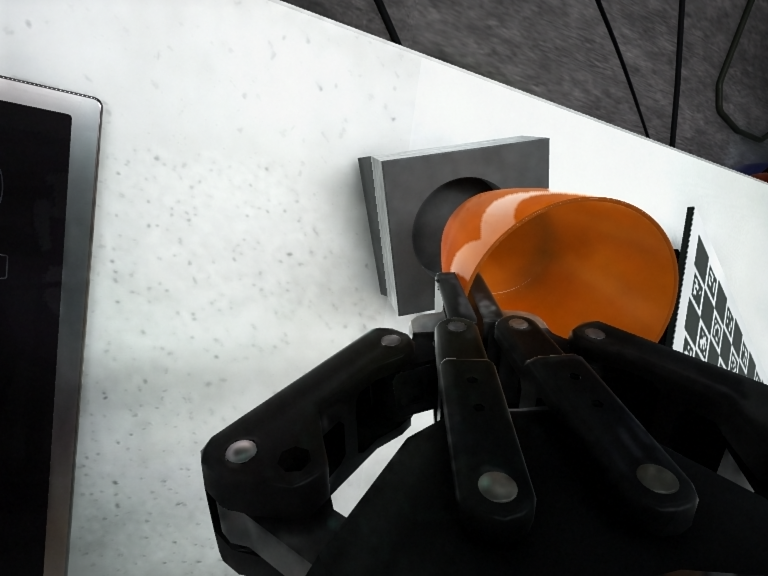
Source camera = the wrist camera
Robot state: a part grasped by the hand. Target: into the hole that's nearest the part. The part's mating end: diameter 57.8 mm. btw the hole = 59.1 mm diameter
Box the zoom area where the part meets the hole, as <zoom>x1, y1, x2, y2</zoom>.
<zoom>340, 120, 660, 440</zoom>
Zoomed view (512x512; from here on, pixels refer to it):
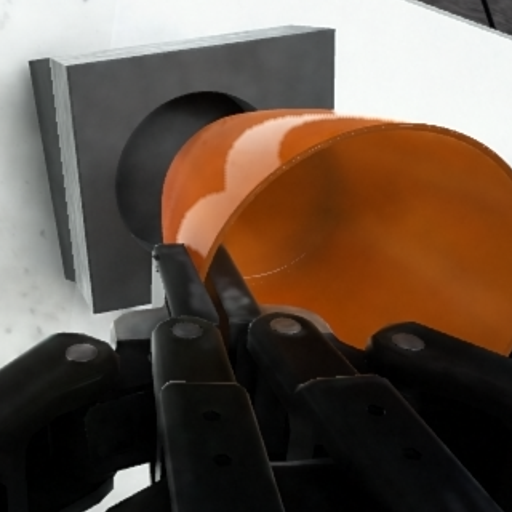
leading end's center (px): [239, 192]
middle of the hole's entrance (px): [200, 180]
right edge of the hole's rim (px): [282, 176]
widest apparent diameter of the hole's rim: 179 px
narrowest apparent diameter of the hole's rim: 160 px
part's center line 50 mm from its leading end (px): [310, 254]
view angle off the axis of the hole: 24.1°
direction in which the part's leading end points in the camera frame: [-0.15, -0.39, 0.91]
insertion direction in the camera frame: [-0.19, -0.33, 0.93]
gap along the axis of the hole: 26.6 mm
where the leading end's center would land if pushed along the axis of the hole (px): [208, 174]
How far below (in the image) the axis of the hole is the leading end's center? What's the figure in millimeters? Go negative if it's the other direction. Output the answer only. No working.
-2.2
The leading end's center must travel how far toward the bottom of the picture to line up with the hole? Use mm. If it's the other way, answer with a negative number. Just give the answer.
2.2
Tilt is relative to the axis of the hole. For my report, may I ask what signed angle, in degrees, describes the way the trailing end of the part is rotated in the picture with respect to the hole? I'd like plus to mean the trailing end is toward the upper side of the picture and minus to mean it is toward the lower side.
-3.7°
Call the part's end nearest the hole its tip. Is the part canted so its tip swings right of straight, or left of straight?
Right
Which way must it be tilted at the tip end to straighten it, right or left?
left
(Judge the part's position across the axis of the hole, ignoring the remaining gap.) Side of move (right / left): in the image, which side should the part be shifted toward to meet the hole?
Left
